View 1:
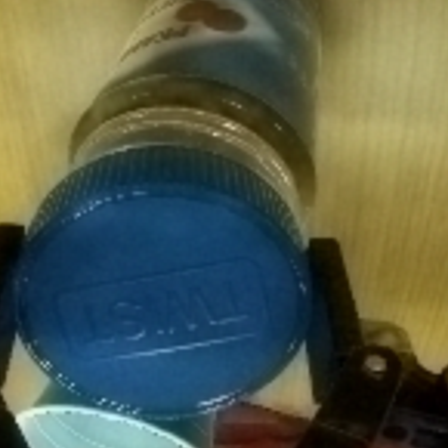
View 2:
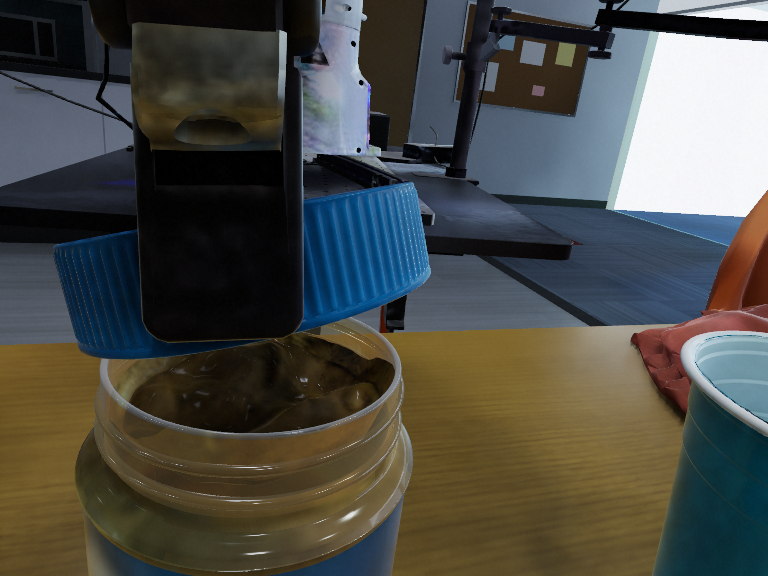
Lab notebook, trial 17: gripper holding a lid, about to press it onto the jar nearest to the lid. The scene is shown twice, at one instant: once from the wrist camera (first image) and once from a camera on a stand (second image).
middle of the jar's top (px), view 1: (171, 237)
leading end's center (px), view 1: (163, 271)
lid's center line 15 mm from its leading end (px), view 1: (161, 305)
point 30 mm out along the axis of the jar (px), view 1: (143, 321)
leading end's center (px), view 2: (265, 299)
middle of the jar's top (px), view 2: (260, 350)
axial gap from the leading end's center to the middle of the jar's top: 12.3 mm
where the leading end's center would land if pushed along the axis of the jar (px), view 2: (263, 349)
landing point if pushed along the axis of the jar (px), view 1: (173, 239)
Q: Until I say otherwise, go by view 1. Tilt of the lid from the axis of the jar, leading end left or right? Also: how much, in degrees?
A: left, 8.3°
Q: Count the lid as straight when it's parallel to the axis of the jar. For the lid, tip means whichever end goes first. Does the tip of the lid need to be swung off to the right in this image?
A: Yes.
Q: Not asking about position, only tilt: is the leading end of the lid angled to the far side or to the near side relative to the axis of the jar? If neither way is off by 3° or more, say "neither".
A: far side
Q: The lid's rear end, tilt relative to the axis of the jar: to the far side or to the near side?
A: near side
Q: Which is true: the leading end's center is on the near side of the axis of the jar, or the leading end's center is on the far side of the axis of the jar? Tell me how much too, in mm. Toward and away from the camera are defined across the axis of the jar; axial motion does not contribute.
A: far side, 0.5 mm
